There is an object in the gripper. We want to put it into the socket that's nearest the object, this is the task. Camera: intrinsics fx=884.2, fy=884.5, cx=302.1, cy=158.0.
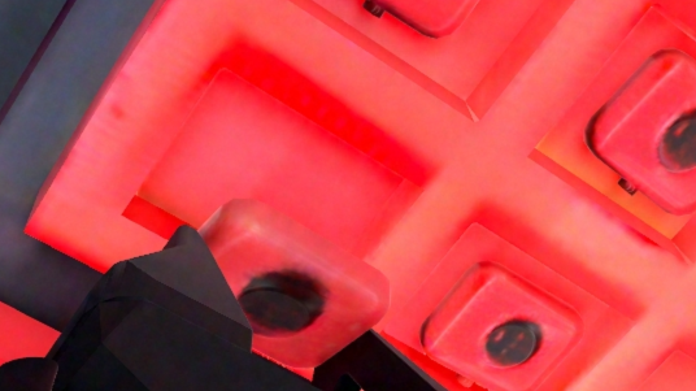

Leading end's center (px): (278, 274)
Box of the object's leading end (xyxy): [157, 183, 405, 351]
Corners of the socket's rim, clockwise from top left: (221, 64), (425, 189), (318, 322), (119, 215)
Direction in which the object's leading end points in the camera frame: [0.14, -0.66, 0.74]
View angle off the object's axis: 50°
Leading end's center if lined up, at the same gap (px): (281, 286)
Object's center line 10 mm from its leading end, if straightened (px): (280, 301)
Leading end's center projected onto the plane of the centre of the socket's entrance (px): (271, 191)
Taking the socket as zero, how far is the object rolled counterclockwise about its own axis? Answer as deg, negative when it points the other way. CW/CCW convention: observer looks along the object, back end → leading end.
-1
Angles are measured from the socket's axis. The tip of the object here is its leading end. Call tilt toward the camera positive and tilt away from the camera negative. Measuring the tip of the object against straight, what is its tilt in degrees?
+17°
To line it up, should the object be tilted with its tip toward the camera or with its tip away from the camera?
Tilt it 17° with its tip away from the camera.
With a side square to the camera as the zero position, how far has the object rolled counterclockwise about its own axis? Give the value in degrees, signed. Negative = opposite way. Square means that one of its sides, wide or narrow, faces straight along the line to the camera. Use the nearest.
-26
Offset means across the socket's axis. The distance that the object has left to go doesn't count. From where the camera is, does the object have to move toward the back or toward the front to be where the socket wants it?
back
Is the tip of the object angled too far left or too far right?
Too far right
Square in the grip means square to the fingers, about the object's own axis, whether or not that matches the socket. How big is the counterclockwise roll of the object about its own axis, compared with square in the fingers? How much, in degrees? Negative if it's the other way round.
-1
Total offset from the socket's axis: 3 mm
